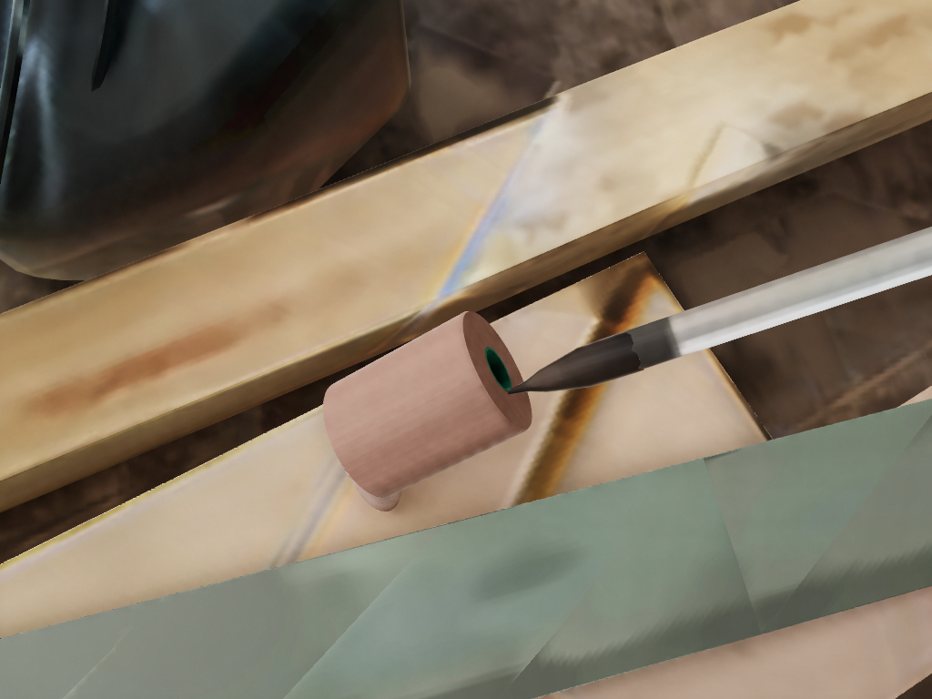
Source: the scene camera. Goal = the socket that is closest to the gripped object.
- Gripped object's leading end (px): [508, 392]
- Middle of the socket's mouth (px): [498, 369]
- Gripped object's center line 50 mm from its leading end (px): [777, 302]
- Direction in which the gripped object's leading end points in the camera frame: [-0.91, 0.32, 0.25]
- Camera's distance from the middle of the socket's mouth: 16.3 cm
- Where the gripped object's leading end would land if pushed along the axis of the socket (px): [498, 397]
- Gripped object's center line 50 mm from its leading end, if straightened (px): [762, 265]
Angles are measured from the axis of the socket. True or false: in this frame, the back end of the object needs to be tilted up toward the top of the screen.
True
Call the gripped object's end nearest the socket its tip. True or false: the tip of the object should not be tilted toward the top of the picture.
True
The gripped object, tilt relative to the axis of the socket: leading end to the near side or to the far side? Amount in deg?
Near side, 4 deg
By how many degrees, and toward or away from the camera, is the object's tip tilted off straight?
4 degrees, toward the camera.
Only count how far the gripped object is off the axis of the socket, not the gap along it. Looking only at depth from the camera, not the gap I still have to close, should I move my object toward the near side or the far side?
Toward the far side.
